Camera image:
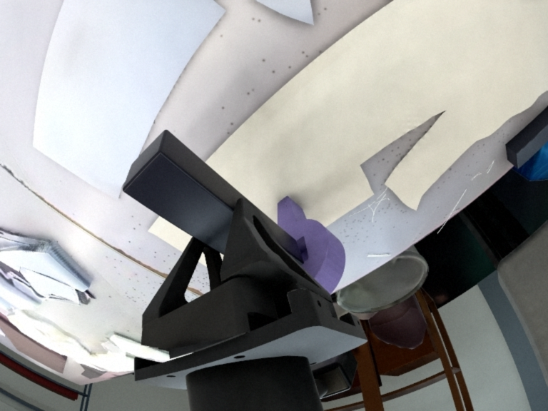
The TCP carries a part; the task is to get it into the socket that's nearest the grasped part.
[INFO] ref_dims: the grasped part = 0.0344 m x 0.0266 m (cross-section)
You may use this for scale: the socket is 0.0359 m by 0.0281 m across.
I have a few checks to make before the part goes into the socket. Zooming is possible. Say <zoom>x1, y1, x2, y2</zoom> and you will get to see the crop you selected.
<zoom>150, 190, 330, 370</zoom>
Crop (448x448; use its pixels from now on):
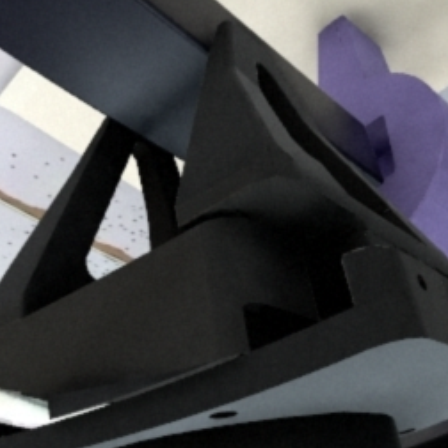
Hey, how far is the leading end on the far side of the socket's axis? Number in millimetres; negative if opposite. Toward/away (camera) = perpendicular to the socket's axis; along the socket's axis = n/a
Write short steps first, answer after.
Leading end at [334, 176], socket at [351, 166]
Gap along the axis ≈ 6.5 mm
Pushed straight in, it lands at [346, 184]
Its miss has a component of 6.7 px nearer to the camera
Scale that way ≈ 1.73 px/mm
Offset = 6.7 / 1.73 = 3.9 mm
=> -3.9
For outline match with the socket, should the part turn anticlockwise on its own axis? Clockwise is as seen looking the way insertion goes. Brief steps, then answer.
Across its leading end, its midline runs from [295, 198] to [375, 153]
Matched to the socket, that would run from [295, 196] to [376, 155]
So it's rolled about 3° anticlockwise
=> no
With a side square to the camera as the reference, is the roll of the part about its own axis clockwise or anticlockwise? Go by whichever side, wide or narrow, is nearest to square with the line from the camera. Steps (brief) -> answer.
Across its leading end, its midline runs from [295, 198] to [375, 153]
Square to the camera, that would run from [307, 216] to [362, 136]
So it's rolled about 32° clockwise
=> clockwise
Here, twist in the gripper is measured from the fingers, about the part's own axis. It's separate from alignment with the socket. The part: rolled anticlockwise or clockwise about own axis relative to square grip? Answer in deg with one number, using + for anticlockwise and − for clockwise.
0
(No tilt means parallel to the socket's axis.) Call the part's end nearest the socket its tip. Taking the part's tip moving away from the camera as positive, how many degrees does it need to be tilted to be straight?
-13°
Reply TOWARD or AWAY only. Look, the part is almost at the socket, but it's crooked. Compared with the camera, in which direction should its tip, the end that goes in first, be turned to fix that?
TOWARD
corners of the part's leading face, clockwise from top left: [288, 169], [365, 124], [386, 184], [303, 229]
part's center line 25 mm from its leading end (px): [294, 149]
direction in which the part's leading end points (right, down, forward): [0.56, 0.51, 0.65]
